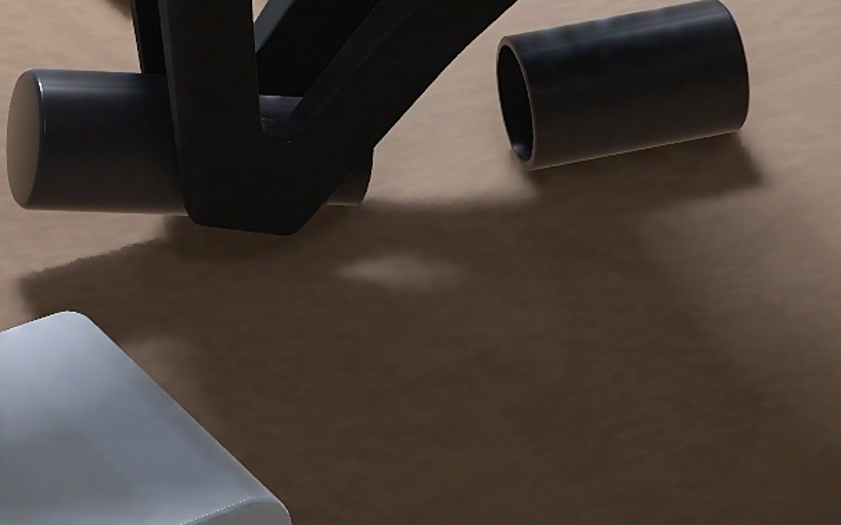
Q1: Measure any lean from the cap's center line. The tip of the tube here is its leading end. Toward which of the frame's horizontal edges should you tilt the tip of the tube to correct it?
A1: Toward the top edge
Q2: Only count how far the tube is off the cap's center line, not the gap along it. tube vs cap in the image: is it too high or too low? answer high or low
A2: low
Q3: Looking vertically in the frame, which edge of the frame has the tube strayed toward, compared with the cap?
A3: The bottom edge
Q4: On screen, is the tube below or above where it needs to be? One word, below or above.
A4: below
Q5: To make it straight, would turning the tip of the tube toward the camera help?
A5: Yes
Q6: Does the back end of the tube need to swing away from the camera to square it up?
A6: Yes
